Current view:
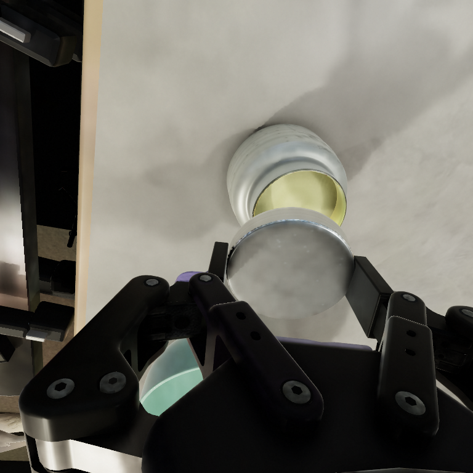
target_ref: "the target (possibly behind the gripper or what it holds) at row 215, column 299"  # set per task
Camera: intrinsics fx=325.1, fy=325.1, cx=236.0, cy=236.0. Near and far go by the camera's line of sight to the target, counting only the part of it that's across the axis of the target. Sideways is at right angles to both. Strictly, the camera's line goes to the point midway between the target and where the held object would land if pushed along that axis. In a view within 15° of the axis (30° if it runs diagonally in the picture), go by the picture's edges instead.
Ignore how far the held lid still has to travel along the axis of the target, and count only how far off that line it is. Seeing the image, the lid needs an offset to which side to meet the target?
The right
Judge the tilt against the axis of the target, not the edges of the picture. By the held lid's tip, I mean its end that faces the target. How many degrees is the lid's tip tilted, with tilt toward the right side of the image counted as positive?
9°
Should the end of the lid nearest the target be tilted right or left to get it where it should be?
left
